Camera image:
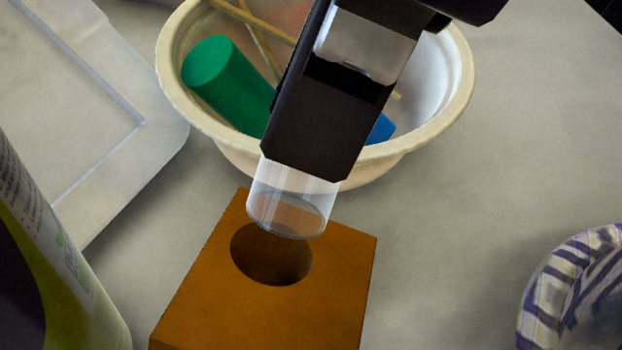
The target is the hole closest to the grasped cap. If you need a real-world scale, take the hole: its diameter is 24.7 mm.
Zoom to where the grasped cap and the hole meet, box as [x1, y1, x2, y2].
[220, 140, 400, 320]
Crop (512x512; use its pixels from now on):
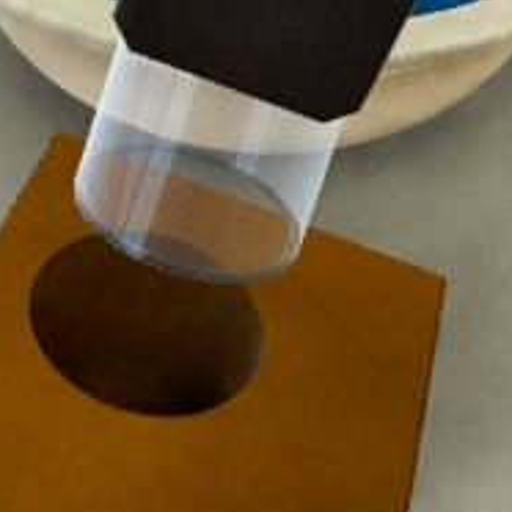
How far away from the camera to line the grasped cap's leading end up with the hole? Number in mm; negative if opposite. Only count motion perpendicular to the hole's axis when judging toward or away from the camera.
-2.4
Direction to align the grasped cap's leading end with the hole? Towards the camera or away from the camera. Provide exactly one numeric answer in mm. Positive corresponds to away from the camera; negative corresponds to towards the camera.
-2.4
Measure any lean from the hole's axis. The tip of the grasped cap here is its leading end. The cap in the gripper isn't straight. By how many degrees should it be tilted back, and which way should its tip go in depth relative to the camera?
11.1°, tip away from the camera
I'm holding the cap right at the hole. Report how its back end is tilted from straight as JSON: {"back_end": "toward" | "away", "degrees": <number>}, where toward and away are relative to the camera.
{"back_end": "away", "degrees": 11.1}
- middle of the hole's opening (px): (148, 317)
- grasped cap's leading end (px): (188, 210)
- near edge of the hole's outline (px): (117, 408)
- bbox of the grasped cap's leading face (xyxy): [74, 146, 300, 283]
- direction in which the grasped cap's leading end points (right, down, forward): [-0.29, 0.85, 0.43]
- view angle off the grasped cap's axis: 59.1 degrees
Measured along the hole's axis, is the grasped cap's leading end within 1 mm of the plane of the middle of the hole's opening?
no
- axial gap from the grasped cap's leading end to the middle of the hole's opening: 13.6 mm
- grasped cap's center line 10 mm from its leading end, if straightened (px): (214, 134)
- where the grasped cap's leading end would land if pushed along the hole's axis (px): (157, 302)
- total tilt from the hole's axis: 11.1 degrees
